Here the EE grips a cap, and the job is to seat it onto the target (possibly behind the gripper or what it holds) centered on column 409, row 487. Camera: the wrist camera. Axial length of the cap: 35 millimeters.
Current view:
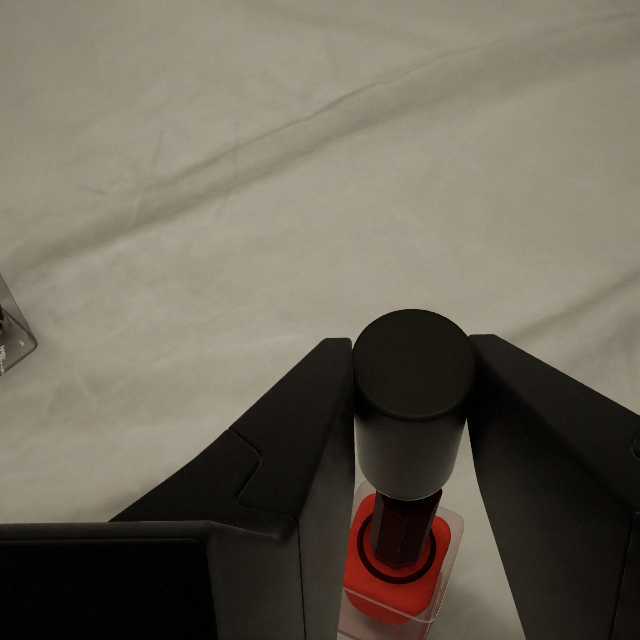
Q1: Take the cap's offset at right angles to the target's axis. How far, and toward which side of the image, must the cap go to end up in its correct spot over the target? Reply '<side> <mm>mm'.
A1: right 2.0mm

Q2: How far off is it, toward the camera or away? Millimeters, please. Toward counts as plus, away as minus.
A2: +3.0 mm

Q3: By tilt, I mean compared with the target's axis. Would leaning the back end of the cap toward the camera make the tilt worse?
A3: Yes

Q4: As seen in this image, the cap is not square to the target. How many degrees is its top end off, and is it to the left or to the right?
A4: 2 degrees, to the left

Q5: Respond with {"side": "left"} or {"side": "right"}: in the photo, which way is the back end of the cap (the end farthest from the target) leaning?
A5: {"side": "left"}

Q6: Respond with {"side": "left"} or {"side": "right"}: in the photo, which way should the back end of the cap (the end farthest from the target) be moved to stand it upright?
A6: {"side": "right"}
